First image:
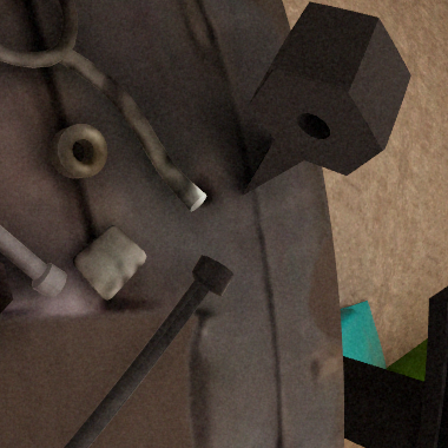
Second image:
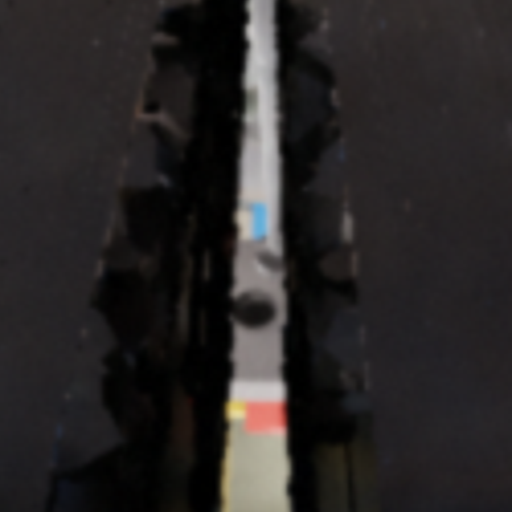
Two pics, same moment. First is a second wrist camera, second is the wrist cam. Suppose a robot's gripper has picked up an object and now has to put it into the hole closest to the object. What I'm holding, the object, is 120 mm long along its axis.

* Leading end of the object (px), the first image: (218, 264)
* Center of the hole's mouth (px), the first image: (313, 126)
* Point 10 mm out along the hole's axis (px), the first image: (297, 158)
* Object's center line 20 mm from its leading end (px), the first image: (157, 349)
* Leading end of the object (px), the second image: (281, 260)
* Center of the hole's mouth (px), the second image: (253, 309)
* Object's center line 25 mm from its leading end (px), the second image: (277, 195)
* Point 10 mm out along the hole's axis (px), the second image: (251, 297)
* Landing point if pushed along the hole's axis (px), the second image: (288, 317)
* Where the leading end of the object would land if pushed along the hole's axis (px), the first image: (304, 105)

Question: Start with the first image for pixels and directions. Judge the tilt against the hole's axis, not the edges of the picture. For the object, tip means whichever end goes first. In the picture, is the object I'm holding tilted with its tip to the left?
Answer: No

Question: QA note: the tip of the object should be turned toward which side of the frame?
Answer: Left

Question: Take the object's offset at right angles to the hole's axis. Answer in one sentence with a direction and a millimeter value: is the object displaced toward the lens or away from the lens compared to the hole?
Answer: It is displaced 5 mm toward the lens.

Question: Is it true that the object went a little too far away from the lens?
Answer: No

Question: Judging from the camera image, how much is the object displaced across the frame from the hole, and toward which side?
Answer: 4 mm toward the left

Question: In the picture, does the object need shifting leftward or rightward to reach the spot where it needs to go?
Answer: It needs shifting rightward.

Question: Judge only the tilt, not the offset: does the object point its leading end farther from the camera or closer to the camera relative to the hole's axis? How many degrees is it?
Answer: 5° closer

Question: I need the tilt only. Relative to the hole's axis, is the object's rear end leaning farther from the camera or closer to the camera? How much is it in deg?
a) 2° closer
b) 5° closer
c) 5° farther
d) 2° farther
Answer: c

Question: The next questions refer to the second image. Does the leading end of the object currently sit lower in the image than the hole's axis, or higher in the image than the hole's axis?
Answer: Lower

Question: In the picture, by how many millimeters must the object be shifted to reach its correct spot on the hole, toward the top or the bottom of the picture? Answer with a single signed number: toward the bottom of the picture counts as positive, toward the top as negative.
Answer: -2 mm
